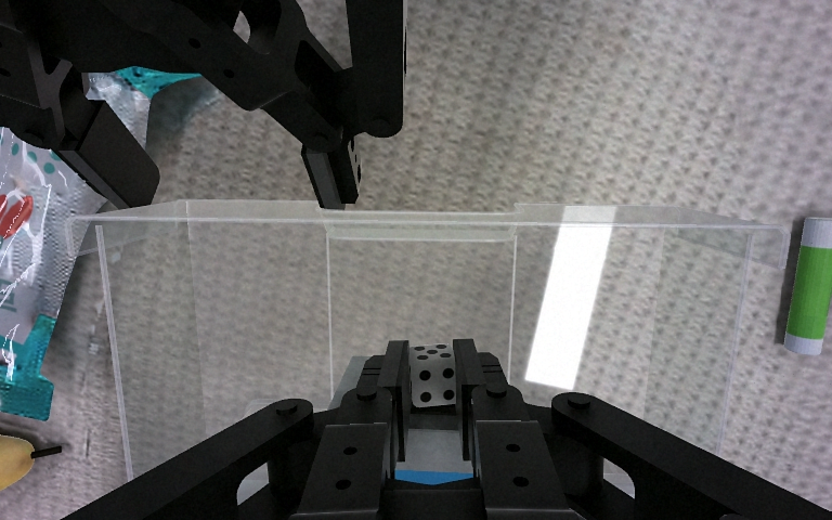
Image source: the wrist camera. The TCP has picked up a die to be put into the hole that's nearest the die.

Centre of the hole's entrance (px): (438, 397)
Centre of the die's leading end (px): (433, 395)
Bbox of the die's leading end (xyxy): [408, 383, 461, 410]
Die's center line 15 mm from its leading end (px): (432, 354)
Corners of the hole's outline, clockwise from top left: (411, 382), (465, 384), (469, 413), (407, 410)
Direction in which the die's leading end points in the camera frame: [0.04, 0.98, 0.21]

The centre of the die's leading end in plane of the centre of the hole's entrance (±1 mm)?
No
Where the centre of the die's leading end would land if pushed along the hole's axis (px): (433, 407)
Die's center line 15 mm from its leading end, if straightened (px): (434, 353)

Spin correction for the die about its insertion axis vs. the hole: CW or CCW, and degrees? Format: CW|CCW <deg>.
CW 10

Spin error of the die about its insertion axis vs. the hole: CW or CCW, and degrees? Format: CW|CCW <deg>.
CCW 10

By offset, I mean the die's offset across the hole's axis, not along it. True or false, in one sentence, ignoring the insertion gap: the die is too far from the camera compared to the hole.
False, it is not too far from the camera.

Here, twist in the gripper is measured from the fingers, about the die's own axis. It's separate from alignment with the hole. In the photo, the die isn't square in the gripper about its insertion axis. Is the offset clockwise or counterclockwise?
Counterclockwise

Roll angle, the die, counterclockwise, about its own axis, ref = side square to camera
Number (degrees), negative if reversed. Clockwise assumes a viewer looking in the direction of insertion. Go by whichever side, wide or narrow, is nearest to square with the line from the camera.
9
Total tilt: 3 deg
